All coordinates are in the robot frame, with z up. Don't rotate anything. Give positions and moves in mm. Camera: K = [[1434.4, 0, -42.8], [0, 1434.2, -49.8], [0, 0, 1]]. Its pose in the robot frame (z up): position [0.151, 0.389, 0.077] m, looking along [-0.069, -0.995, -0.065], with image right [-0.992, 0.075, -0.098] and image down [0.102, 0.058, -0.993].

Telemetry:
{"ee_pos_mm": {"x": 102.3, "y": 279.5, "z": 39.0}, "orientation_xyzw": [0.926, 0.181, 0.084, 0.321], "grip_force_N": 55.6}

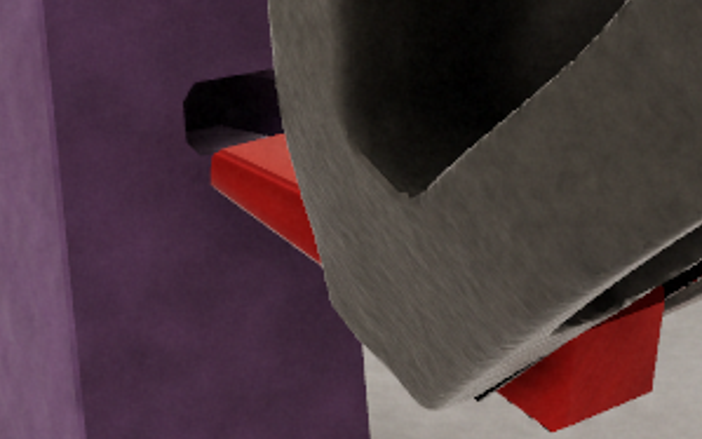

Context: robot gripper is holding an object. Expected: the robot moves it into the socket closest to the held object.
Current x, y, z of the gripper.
{"x": 102.3, "y": 279.5, "z": 39.0}
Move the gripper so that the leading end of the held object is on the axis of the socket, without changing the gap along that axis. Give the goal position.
{"x": 95.5, "y": 277.1, "z": 40.7}
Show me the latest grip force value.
55.6 N
